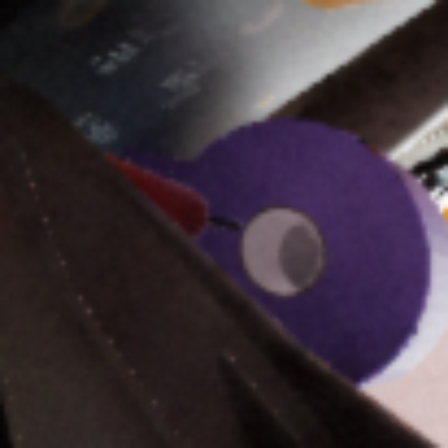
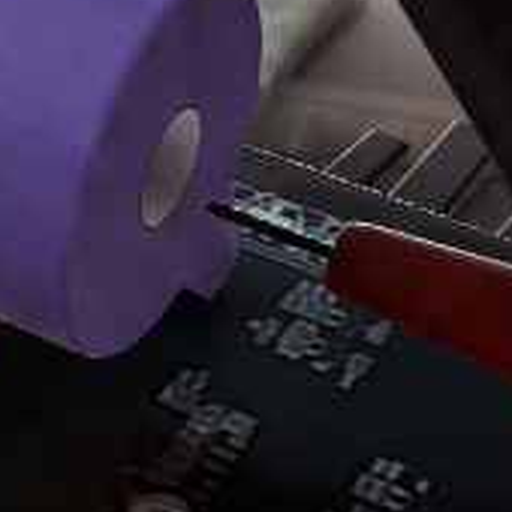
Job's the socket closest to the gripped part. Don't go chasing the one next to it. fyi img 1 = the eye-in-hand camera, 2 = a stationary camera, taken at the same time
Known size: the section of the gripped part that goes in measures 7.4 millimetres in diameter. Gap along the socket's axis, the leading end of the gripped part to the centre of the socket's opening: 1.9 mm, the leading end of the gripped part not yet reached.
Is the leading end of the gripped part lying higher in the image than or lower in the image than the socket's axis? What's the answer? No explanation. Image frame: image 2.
lower
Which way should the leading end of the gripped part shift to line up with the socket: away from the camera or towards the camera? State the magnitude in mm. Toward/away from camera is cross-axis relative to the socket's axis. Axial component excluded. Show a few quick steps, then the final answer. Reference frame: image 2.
Image 2: leading end at (199, 203), socket at (171, 167)
Image 1: leading end at (241, 227), socket at (281, 250)
Let g be the gap along the axis, d the offset away from image 2's camera, and s the offset downward in image 2
s ≈ 2.1 mm
In image 2 it looks 3.6 mm out along the axis: 0.94 g + 0.34 d = 3.6
In image 1 it looks 5.7 mm out along the axis: 0.33 g + 0.94 d = 5.7
Solving: g = 1.9 mm, d = 5.4 mm
So: towards, 5.4 mm
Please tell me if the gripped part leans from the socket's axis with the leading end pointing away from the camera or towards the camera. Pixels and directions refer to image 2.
towards
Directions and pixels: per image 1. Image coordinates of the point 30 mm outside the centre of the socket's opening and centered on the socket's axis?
(188, 232)
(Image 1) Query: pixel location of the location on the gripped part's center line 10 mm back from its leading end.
(201, 218)
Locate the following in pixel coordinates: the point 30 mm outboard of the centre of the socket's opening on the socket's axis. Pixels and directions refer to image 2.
(487, 286)
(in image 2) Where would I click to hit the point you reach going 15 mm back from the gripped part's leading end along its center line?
(353, 261)
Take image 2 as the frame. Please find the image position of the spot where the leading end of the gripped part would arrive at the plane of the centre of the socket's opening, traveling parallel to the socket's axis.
(181, 196)
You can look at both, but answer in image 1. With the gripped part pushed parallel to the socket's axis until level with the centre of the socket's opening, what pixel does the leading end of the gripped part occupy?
(246, 228)
